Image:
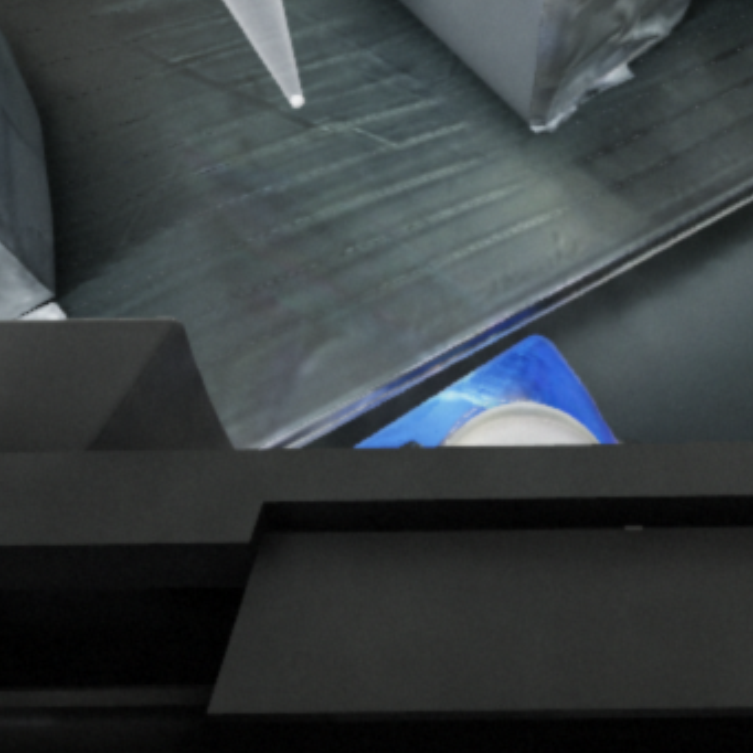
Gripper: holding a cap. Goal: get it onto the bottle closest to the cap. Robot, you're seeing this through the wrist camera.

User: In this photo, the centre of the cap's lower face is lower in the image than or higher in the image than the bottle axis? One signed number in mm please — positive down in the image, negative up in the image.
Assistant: 10.2
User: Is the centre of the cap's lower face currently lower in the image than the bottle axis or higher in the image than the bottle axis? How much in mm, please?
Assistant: 10.2 mm lower
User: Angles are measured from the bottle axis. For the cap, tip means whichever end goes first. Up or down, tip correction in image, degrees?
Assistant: Down 19°
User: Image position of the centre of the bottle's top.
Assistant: (507, 474)
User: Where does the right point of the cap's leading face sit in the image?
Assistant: (625, 518)
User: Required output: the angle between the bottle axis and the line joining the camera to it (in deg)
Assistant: 12
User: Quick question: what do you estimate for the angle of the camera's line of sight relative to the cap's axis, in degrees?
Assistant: 10
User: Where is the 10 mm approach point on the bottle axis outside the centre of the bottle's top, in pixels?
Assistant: (511, 463)
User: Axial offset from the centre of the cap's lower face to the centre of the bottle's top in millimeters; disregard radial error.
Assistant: Hard to tell when looking along the axis: about 2 to 23 mm. A look from the side would settle it.
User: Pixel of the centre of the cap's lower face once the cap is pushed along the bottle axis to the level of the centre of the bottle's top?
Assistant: (517, 528)
